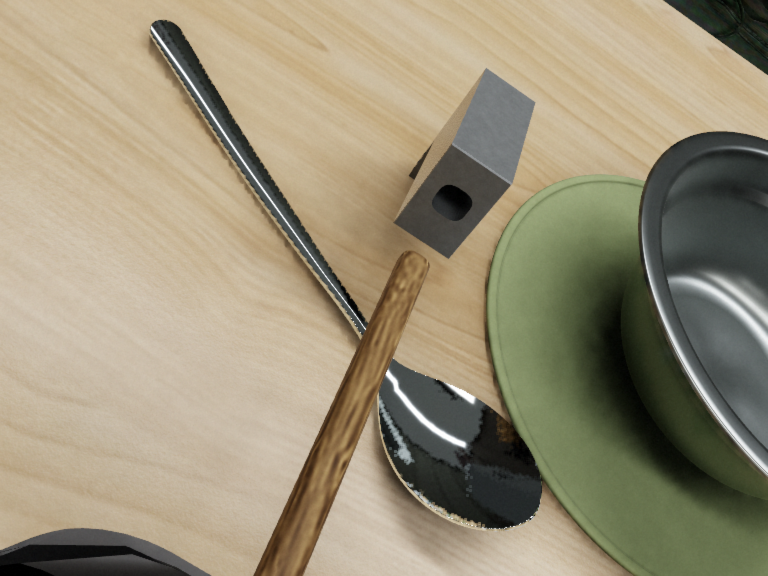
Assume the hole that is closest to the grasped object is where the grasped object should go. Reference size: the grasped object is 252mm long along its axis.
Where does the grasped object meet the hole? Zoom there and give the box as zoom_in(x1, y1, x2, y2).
zoom_in(290, 130, 530, 370)
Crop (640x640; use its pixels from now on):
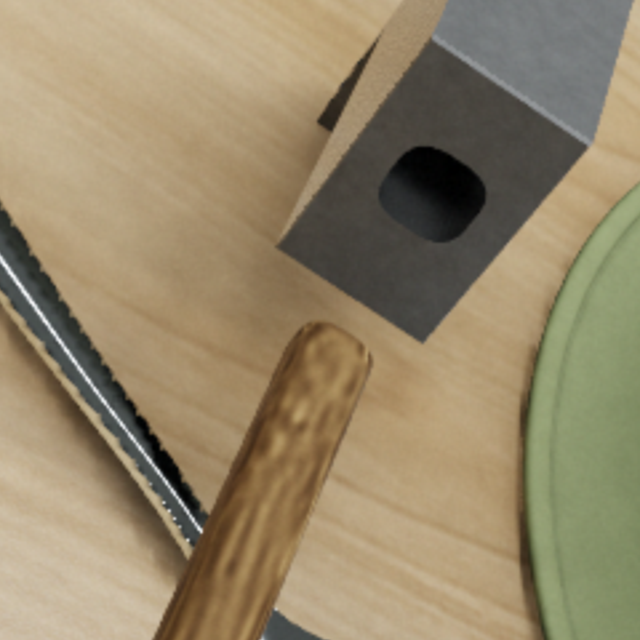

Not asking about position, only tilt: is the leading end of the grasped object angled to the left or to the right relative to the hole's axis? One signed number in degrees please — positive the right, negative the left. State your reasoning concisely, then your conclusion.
Leading end at (329, 356)
30 mm back along its center line: (235, 572)
If it were straight, that would be at (236, 574)
The difference has a component of 2.2 px to the left
At about 13.15 px/mm, that's 2.2 / 13.15 = 0.2 mm
Its back end leans asin(0.2 / 30) = 0° that way
=> 0

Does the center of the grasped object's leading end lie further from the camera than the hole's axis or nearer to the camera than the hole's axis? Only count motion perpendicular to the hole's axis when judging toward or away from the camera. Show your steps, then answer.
Leading end at (329, 356), hole at (432, 195)
Gap along the axis ≈ 25.7 mm
Pushed straight in, it lands at (391, 209)
Its miss has a component of 28.9 px further from the camera
Scale that way ≈ 8.82 px/mm
Offset = 28.9 / 8.82 = 3.3 mm
=> Further

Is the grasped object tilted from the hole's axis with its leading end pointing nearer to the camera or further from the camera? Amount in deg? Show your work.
If it were straight, the grasped object would be seen about 37° from end-on
It's seen about 37° from end-on
Its back end leans 37 - 37 = 0°
=> 0°
